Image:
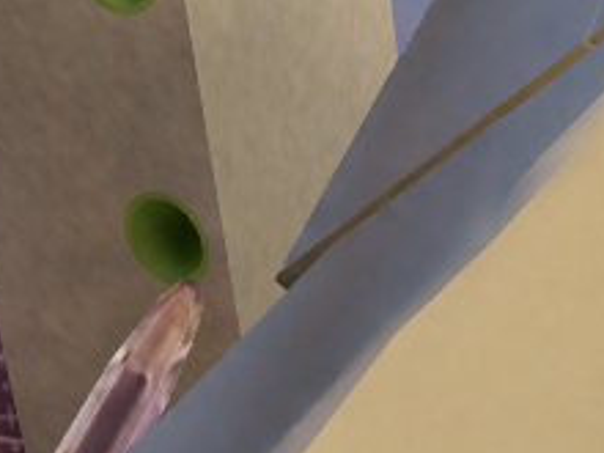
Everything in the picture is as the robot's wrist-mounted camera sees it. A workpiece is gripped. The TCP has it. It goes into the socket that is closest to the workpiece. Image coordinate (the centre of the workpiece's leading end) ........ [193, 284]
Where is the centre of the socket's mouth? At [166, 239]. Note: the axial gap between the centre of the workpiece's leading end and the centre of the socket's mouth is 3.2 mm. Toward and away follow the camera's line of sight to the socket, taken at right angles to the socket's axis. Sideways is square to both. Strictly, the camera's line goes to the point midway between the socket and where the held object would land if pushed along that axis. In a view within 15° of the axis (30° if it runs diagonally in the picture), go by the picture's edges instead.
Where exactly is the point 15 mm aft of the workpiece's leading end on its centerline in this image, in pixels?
[147, 365]
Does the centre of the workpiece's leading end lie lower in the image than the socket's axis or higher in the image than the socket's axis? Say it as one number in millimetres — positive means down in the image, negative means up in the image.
6.7
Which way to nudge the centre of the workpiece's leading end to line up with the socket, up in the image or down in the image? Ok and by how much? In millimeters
6.7 mm up
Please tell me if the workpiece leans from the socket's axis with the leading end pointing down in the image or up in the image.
up
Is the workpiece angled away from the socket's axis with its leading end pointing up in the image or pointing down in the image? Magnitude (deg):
15° up
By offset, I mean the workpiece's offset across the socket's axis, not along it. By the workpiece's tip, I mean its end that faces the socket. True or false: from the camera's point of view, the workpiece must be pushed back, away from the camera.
True
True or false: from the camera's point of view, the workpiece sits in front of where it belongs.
True
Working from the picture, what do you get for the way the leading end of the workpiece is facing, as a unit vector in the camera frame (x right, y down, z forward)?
[0.37, -0.48, 0.79]
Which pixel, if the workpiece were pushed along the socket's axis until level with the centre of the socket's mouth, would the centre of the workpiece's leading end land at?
[207, 272]
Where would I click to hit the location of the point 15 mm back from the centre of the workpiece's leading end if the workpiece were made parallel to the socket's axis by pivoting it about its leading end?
[123, 343]
